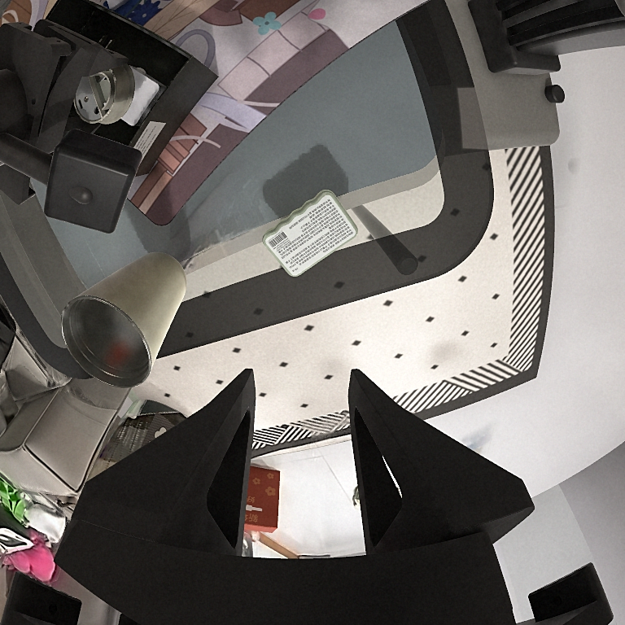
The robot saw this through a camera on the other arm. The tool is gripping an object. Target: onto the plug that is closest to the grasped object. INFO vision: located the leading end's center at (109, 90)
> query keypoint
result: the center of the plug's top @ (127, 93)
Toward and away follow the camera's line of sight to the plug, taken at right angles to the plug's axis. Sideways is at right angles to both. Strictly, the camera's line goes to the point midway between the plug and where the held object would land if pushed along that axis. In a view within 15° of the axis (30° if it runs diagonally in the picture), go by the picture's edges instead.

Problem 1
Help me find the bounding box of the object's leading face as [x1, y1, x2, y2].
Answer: [86, 57, 135, 123]
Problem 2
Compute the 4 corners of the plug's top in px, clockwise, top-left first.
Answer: (122, 61), (162, 86), (133, 128), (96, 102)
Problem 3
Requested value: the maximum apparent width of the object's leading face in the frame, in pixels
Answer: 67
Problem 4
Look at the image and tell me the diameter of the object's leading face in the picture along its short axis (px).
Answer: 48
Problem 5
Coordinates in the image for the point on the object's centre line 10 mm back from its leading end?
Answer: (101, 91)
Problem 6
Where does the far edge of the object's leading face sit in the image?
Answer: (87, 86)
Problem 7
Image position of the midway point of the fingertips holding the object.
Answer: (108, 90)
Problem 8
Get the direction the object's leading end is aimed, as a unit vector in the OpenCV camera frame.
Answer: [0.14, -0.63, 0.77]
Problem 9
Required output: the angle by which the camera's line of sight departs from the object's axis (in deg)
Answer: 43
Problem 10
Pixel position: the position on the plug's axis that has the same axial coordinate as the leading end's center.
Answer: (107, 89)
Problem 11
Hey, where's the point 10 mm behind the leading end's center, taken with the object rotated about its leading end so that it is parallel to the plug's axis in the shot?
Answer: (102, 89)
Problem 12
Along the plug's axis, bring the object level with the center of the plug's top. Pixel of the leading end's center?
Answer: (129, 94)
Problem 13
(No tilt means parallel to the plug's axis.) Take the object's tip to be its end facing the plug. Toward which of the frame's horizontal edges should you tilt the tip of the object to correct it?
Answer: Toward the bottom edge
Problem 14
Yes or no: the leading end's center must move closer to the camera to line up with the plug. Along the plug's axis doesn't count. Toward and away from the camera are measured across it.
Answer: No
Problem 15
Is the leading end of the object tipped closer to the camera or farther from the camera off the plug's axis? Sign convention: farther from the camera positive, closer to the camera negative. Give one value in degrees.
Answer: -5
